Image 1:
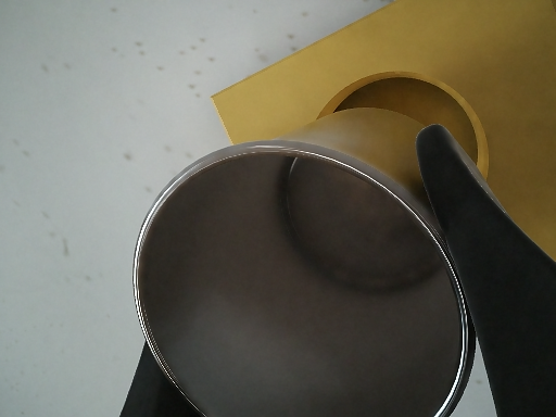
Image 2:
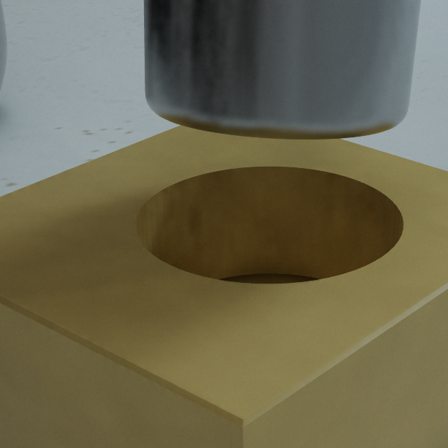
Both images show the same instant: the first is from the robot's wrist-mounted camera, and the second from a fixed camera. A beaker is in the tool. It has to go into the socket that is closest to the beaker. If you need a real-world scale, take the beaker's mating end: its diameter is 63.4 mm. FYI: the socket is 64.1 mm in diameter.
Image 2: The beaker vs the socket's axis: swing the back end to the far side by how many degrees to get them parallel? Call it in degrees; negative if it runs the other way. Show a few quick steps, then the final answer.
Leading end at [276, 115]
20 mm back along its center line: [280, 28]
If it were straight, that would be at [276, 31]
The difference has a component of 4.4 px to the far side
At about 1.26 px/mm, that's 4.4 / 1.26 = 3.5 mm
Its back end leans asin(3.5 / 20) = 10° that way, so its leading end points to the near side
=> -10
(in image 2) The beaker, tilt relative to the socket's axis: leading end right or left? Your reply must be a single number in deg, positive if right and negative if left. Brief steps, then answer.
Leading end at [276, 115]
20 mm back along its center line: [280, 28]
If it were straight, that would be at [276, 31]
The difference has a component of 4.4 px right
At about 4.33 px/mm, that's 4.4 / 4.33 = 1.0 mm
Its back end leans asin(1.0 / 20) = 3° that way, so its leading end points left
=> -3
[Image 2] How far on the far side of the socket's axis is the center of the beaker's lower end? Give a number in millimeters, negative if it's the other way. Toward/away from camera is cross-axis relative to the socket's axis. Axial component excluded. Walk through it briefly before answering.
Leading end at [276, 115], socket at [269, 219]
Gap along the axis ≈ 21.1 mm
Pushed straight in, it lands at [276, 196]
Its miss has a component of 22.5 px to the far side
Scale that way ≈ 1.74 px/mm
Offset = 22.5 / 1.74 = 12.9 mm
=> +12.9
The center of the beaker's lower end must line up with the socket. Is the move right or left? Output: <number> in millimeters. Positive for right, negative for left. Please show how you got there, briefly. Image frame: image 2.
Leading end at [276, 115], socket at [269, 219]
Gap along the axis ≈ 21.1 mm
Pushed straight in, it lands at [276, 196]
Its miss has a component of 7.0 px right
Scale that way ≈ 4.08 px/mm
Offset = 7.0 / 4.08 = 1.7 mm
=> -1.7
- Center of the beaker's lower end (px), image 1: [367, 202]
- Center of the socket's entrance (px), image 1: [393, 163]
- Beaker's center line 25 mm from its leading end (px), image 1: [349, 227]
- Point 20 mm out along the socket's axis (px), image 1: [390, 168]
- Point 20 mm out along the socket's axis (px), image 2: [268, 139]
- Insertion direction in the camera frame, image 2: [0.00, 0.83, 0.55]
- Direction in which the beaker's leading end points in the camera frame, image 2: [-0.05, 0.92, 0.40]
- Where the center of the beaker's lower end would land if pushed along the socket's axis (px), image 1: [372, 193]
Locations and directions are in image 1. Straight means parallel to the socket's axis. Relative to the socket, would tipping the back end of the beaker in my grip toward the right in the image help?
Yes
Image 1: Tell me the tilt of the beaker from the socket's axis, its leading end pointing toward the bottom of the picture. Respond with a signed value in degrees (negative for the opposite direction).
-8
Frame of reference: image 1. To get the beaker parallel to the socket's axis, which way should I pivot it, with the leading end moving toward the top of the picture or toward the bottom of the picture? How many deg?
8 degrees down
